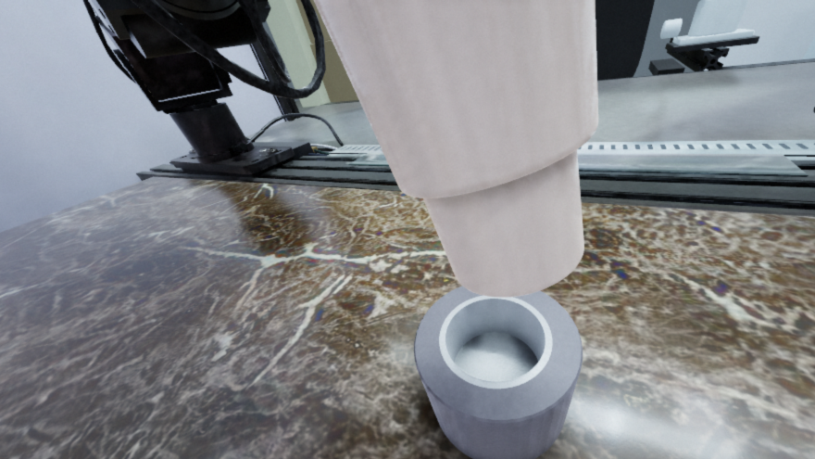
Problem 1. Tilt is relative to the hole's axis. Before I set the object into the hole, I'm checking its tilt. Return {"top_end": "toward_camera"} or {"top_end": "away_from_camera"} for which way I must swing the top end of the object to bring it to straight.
{"top_end": "toward_camera"}
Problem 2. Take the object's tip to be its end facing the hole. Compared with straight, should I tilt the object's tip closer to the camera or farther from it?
Farther from the camera.
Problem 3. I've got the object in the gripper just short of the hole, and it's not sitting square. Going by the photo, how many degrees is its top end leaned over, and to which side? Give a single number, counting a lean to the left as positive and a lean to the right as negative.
12°
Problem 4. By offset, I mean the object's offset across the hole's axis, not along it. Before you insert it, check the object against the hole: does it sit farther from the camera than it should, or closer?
Closer
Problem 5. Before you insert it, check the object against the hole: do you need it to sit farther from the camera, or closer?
Farther
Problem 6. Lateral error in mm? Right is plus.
5.5 mm
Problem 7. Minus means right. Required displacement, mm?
5.5 mm
